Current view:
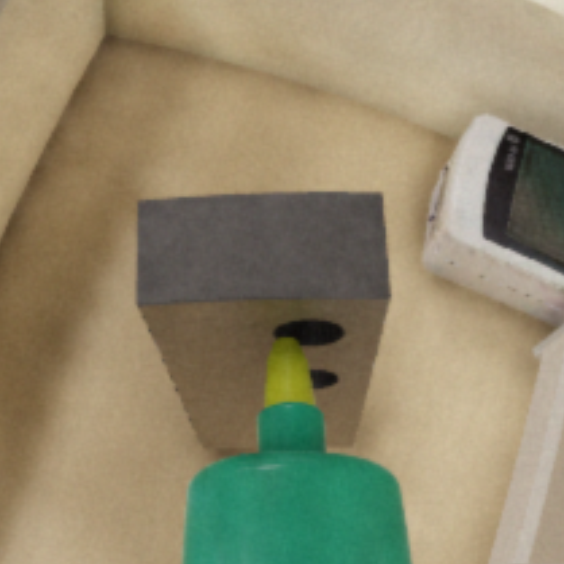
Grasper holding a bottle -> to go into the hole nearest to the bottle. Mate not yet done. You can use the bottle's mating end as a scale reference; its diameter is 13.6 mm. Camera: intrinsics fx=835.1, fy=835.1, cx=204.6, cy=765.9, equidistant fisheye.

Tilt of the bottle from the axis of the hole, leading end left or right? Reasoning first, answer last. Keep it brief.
Leading end at [285, 341]
30 mm back along its center line: [293, 474]
If it were straight, that would be at [289, 478]
The difference has a component of 4.2 px right
At about 5.02 px/mm, that's 4.2 / 5.02 = 0.8 mm
Its tail end leans asin(0.8 / 30) = 2° that way, so its leading end points left
Final answer: left
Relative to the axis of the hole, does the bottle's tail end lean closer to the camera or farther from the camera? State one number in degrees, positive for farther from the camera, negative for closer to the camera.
-5
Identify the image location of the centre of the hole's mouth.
[309, 333]
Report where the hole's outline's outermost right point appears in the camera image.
[345, 333]
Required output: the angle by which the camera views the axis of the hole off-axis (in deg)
67 degrees
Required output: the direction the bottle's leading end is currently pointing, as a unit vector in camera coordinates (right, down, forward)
[-0.03, -1.00, -0.02]
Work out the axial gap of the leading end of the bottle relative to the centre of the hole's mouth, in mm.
2.8 mm
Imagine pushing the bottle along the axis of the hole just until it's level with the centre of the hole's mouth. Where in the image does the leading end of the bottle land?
[285, 330]
